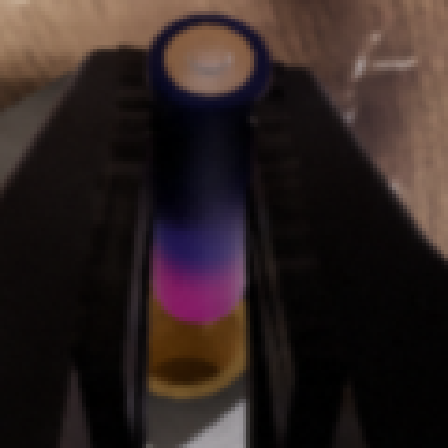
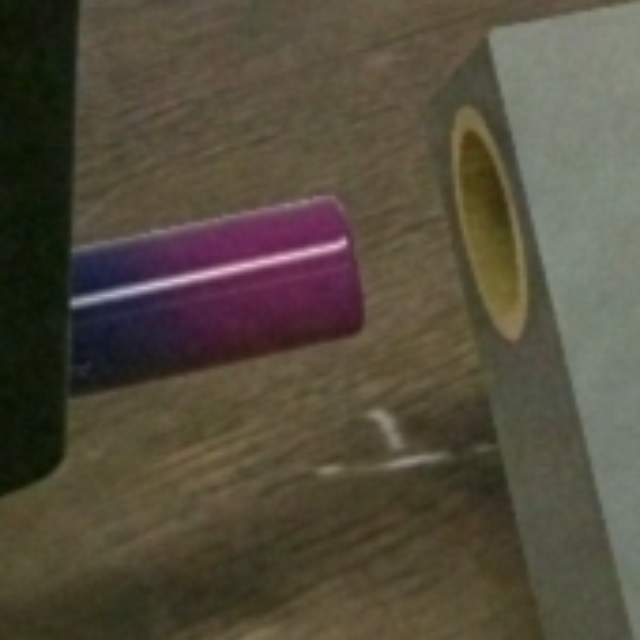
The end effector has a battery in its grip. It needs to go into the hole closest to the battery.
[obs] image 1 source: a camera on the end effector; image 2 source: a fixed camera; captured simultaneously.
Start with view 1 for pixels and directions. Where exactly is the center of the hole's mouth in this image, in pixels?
(183, 333)
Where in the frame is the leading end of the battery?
(198, 285)
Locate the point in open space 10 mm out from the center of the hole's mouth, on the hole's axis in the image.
(182, 300)
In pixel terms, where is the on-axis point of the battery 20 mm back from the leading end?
(202, 200)
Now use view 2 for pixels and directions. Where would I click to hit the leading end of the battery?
(352, 264)
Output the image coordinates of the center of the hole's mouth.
(488, 223)
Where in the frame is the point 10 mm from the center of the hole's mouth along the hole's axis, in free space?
(351, 252)
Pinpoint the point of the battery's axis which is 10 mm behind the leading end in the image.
(213, 294)
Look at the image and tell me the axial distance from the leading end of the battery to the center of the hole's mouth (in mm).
9.7
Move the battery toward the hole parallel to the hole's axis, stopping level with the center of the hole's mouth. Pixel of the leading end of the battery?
(481, 235)
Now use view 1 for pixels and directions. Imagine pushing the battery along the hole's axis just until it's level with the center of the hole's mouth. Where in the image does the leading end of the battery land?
(198, 317)
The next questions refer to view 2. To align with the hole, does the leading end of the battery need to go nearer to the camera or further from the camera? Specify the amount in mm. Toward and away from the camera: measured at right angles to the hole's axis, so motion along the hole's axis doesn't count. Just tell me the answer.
2.6 mm nearer
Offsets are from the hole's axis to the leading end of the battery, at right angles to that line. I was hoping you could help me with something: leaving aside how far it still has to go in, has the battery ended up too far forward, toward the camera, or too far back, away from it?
back
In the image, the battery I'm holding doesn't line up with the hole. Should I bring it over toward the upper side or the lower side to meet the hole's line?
upper
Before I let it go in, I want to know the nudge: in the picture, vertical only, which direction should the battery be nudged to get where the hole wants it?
Up
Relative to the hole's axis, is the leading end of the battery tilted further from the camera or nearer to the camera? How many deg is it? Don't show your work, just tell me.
1 degree nearer
